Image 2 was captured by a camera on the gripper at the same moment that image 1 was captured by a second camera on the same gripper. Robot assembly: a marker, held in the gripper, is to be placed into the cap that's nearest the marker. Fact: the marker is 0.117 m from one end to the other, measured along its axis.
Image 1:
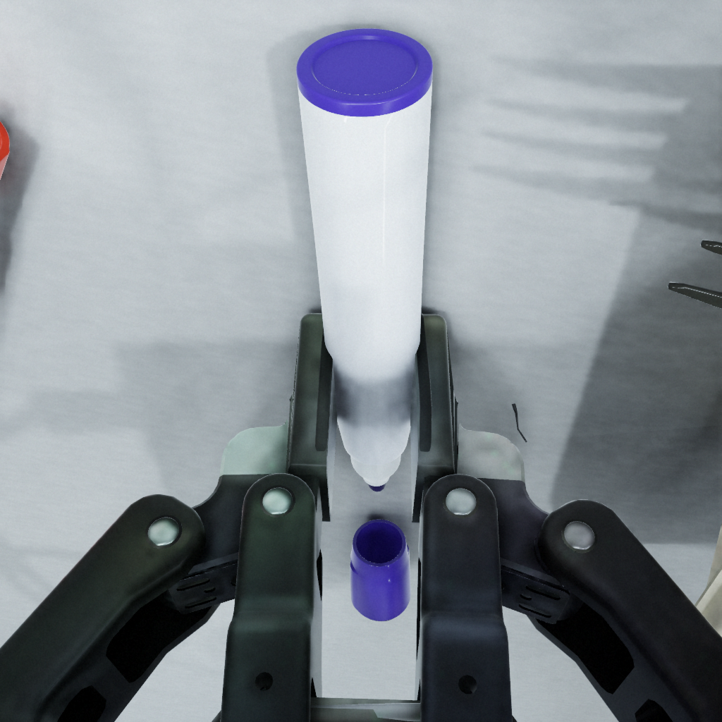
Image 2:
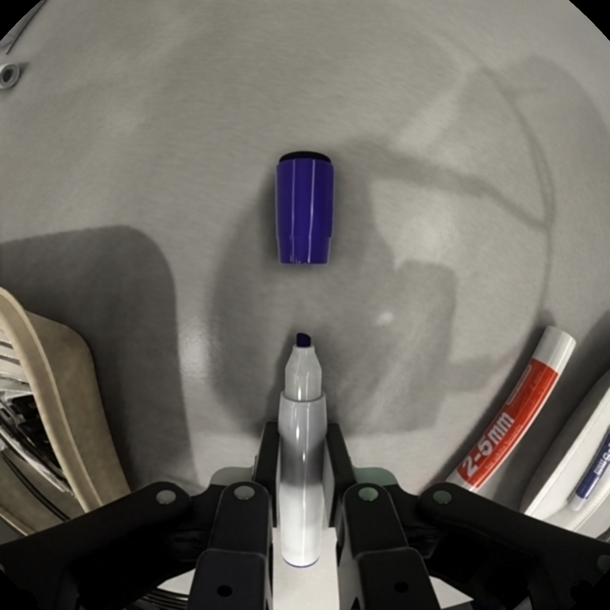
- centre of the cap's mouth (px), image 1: [379, 542]
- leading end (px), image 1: [378, 487]
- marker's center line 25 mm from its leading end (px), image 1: [376, 433]
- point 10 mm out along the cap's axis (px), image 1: [378, 522]
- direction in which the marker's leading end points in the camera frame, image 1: [0.03, 0.62, 0.79]
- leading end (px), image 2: [302, 332]
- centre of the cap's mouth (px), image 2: [303, 263]
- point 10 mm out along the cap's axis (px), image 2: [303, 296]
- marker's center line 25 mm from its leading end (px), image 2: [301, 403]
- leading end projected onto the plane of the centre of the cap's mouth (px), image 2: [303, 263]
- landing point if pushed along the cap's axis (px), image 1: [379, 531]

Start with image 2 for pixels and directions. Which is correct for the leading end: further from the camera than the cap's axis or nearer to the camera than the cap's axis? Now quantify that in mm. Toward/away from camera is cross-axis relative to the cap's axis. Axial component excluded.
3 mm further

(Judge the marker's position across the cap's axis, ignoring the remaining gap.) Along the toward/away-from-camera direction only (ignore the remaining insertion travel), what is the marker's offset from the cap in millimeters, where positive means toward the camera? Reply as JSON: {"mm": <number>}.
{"mm": -3}

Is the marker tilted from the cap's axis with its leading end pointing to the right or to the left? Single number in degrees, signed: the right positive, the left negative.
0

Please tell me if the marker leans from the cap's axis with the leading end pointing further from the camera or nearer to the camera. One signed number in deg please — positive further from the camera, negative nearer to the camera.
4

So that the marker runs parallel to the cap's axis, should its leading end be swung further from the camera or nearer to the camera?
nearer
